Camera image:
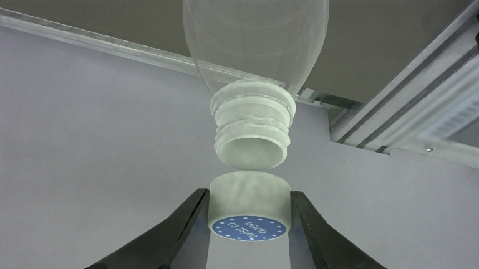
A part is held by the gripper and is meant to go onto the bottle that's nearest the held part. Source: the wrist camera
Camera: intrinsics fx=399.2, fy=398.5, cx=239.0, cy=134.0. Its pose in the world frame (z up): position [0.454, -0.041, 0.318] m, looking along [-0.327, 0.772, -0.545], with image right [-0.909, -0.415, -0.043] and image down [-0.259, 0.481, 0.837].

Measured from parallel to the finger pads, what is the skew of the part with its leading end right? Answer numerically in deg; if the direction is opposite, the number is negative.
0

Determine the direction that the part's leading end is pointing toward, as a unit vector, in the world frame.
[0.01, -0.01, -1.00]

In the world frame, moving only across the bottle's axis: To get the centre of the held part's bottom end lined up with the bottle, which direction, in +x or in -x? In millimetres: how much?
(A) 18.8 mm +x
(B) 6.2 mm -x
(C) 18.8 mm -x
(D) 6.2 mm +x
D

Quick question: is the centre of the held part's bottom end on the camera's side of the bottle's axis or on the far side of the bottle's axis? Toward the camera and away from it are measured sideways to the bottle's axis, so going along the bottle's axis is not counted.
Far side

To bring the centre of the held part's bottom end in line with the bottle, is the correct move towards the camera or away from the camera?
Towards

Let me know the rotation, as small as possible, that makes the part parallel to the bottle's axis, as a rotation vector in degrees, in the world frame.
[0, 1, 0]
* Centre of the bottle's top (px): (251, 155)
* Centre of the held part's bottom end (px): (249, 189)
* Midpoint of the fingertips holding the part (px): (250, 186)
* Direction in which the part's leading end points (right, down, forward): [0.04, -0.84, 0.54]
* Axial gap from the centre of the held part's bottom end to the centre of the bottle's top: 6.2 mm
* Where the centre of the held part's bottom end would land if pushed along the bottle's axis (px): (250, 174)
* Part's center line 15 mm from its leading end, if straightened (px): (248, 227)
